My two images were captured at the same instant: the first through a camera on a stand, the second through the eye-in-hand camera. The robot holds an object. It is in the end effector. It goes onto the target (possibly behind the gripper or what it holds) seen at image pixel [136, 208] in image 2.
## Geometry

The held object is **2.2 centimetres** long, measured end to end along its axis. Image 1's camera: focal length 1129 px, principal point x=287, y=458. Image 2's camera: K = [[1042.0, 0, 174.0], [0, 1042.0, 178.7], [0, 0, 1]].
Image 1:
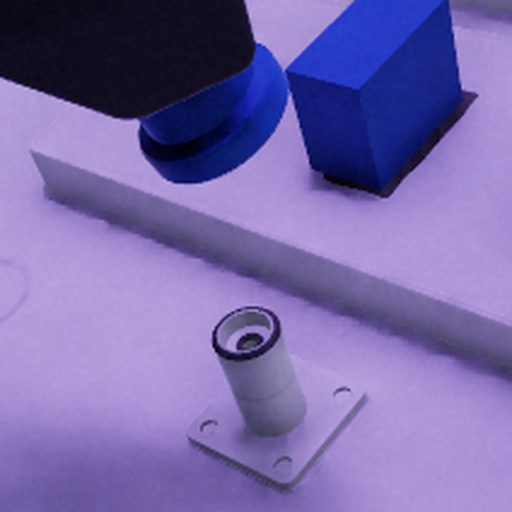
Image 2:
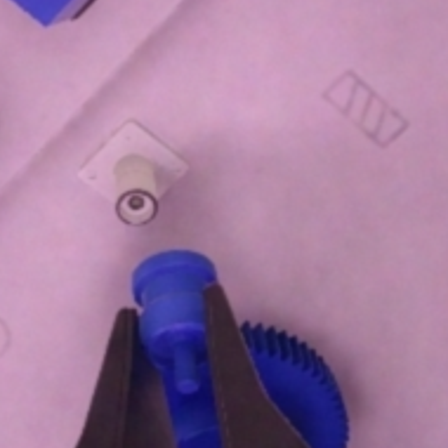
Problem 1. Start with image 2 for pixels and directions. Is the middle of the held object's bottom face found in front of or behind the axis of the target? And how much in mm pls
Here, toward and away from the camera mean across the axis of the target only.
In front, 5 mm
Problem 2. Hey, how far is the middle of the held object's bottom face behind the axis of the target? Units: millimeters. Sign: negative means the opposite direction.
-5
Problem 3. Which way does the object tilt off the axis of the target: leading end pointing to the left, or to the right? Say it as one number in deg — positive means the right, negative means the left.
-1
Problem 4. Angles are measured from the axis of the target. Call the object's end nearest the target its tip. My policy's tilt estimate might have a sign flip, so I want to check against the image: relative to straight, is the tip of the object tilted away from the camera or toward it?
The tip is tilted toward the camera.
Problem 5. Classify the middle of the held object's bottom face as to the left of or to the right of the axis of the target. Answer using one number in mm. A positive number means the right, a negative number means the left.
5
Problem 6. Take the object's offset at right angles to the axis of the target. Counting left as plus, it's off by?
-5 mm
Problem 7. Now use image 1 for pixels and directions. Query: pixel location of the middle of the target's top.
x=245, y=330
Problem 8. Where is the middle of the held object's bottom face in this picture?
x=222, y=125
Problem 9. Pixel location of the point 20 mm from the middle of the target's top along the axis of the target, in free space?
x=195, y=199
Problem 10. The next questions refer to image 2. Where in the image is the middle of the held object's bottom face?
x=173, y=275
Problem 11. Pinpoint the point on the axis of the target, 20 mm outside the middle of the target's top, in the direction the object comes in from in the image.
x=141, y=266
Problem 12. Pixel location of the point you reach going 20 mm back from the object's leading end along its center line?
x=186, y=375
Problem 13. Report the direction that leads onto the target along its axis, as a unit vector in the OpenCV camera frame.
[-0.08, -0.50, 0.86]
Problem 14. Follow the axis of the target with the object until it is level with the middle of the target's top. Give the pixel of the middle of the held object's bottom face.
x=161, y=183
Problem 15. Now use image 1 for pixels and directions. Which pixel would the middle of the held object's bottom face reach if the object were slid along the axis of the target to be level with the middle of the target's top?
x=296, y=350
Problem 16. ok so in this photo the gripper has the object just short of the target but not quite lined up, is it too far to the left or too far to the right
too far to the right
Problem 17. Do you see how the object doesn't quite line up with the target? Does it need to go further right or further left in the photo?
It needs to go further left.
